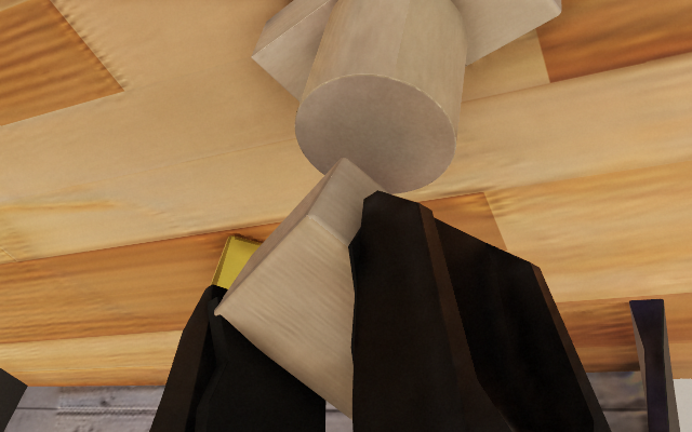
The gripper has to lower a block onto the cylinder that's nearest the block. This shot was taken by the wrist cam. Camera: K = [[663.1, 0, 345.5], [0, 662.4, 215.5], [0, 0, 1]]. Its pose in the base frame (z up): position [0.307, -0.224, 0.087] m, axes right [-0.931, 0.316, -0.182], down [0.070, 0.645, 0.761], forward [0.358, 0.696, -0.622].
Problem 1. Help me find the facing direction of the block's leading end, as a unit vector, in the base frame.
[-0.10, 0.25, -0.96]
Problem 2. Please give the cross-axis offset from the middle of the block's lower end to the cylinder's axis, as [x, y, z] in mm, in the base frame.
[2.4, -3.8, 0.0]
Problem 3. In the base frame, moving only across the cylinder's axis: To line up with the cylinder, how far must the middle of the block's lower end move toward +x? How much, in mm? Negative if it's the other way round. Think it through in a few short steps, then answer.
Move to the right ≈ -3.8 mm, along [-0.91, 0.42, 0.00]
Move away from the viewer ≈ -2.5 mm, along [0.42, 0.91, 0.00]
x: -3.8 × -0.91 + -2.5 × 0.42 = 2.4 mm
Answer: 2.4
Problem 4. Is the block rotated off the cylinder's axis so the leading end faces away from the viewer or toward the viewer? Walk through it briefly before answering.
If it were straight, the block would be seen about 56° from end-on
It's seen about 46° from end-on
Its back end leans 56 - 46 = 10° toward the viewer, so its leading end points away from the viewer
Answer: away
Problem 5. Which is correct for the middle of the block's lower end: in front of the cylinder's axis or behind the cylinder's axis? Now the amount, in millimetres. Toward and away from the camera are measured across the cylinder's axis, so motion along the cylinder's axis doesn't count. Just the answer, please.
behind, 2.5 mm
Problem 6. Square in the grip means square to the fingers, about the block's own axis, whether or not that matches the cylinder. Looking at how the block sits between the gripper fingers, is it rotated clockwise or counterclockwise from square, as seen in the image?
Counterclockwise
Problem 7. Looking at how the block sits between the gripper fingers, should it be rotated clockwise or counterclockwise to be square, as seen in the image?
Clockwise
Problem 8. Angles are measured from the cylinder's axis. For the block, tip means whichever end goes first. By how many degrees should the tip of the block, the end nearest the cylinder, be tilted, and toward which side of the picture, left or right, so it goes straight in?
11° to the left
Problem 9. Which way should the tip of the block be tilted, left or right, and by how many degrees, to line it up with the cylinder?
Left, 11 degrees
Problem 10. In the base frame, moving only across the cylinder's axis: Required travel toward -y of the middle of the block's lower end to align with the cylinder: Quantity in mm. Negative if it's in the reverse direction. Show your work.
Move to the right ≈ -3.8 mm, along [-0.91, 0.42, 0.00]
Move away from the viewer ≈ -2.5 mm, along [0.42, 0.91, 0.00]
y: -3.8 × 0.42 + -2.5 × 0.91 = -3.9 mm
Answer: 3.9
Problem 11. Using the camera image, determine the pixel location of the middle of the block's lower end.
(369, 269)
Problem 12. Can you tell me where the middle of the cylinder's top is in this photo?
(373, 140)
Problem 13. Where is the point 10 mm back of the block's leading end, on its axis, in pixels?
(347, 312)
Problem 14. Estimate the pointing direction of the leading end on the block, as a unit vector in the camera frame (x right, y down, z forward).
[0.35, -0.58, 0.73]
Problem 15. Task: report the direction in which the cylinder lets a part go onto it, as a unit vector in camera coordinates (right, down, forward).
[0.18, -0.76, 0.62]
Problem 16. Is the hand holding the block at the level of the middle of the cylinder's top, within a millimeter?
no
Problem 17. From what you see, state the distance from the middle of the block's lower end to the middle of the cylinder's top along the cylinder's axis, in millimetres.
25.8 mm
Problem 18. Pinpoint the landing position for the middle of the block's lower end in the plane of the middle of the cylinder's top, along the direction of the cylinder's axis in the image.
(392, 154)
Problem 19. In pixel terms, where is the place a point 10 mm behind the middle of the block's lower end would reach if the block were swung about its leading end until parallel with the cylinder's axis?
(358, 323)
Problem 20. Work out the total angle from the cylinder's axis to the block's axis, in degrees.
15°
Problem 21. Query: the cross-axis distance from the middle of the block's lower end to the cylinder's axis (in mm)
4.5 mm
